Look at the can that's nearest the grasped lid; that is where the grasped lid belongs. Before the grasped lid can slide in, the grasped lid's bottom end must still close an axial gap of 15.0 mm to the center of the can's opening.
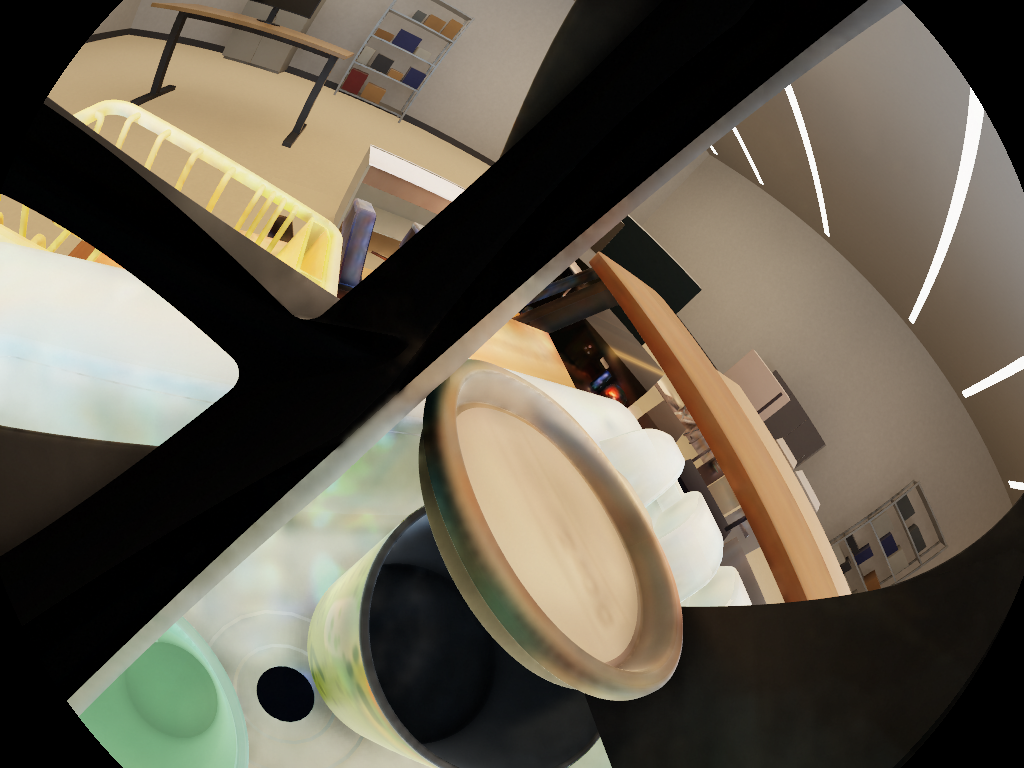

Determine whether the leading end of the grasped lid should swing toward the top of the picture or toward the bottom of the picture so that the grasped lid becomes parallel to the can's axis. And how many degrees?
up, 4°
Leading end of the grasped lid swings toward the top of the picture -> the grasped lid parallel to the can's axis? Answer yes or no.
yes
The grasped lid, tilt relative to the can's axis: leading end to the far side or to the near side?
near side
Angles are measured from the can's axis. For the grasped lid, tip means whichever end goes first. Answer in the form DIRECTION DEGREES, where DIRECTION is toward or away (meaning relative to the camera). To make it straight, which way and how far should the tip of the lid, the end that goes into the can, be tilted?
away 14
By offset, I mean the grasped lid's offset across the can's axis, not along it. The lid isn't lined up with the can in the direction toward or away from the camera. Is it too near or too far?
Too far
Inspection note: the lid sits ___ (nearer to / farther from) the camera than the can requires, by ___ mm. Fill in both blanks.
Farther from, 4 mm
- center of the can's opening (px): (521, 631)
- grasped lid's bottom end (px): (551, 527)
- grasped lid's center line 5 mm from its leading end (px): (573, 513)
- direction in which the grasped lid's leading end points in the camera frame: [-0.72, 0.63, 0.31]
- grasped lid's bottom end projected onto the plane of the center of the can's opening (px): (503, 554)
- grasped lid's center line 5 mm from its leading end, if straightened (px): (570, 516)
